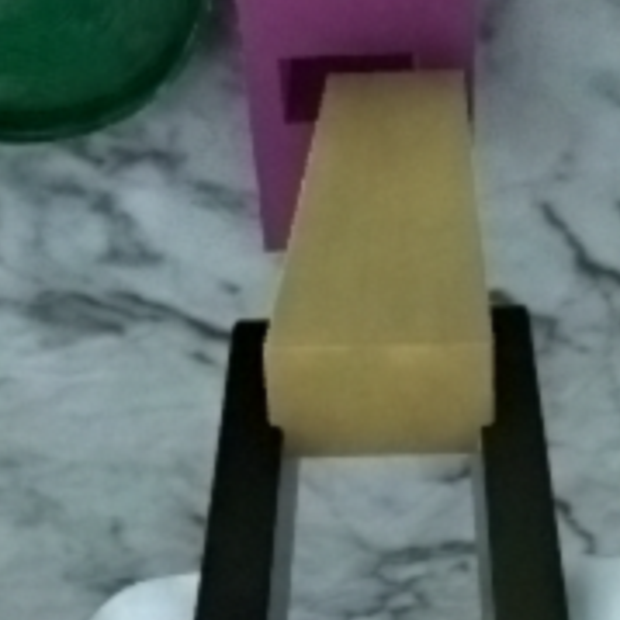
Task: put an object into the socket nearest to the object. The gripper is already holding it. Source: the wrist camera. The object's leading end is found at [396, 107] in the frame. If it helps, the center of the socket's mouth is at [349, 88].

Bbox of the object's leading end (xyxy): [327, 68, 464, 144]
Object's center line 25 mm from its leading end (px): [393, 175]
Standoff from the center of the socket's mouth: 5.4 mm
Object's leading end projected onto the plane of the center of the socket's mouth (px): [396, 88]
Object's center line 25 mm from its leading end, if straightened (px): [401, 206]
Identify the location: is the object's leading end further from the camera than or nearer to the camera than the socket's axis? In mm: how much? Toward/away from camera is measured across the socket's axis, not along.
Further, 0.3 mm
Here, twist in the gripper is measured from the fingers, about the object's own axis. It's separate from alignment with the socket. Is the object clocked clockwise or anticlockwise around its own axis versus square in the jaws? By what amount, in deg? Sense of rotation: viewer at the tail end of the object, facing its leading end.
Anticlockwise, 1 degree
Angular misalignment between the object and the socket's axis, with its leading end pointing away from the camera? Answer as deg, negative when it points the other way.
14
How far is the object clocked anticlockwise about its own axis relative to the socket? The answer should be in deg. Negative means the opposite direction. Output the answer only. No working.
1
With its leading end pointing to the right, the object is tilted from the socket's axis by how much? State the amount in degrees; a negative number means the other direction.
3
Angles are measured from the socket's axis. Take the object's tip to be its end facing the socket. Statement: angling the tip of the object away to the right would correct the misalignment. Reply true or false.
false
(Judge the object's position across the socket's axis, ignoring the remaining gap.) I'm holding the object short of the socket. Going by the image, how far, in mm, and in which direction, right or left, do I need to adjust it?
8.9 mm, left
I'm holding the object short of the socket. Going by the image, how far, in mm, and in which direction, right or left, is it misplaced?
8.9 mm, right
